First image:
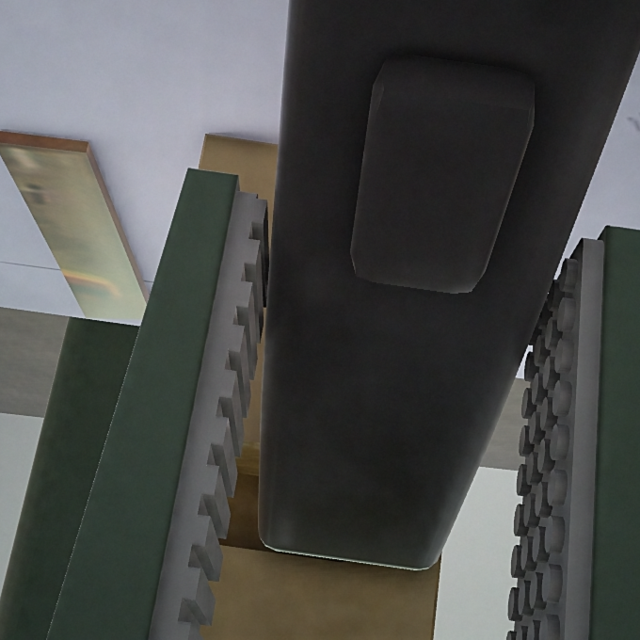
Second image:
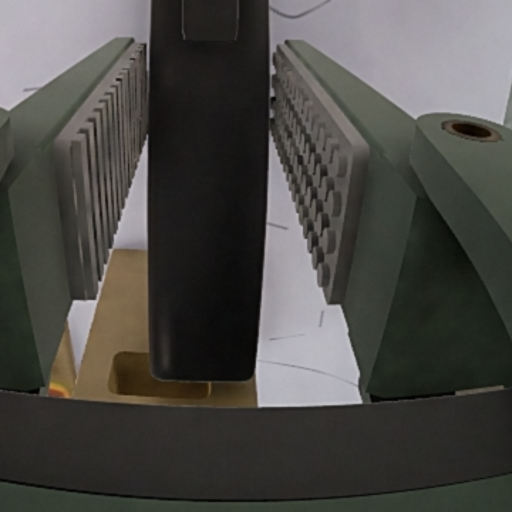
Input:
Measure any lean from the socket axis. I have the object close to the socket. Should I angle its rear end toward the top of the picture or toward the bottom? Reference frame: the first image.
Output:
Bottom

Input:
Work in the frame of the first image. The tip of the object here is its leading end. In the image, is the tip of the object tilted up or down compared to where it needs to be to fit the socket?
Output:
down

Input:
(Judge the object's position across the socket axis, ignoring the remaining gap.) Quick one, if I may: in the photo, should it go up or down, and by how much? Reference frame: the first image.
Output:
Up, 3.2 mm

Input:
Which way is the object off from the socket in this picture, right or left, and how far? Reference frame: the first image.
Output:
Right, 11.8 mm

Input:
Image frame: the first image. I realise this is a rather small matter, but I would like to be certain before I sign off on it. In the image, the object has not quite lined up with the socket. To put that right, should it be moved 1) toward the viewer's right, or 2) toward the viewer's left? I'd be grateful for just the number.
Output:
2
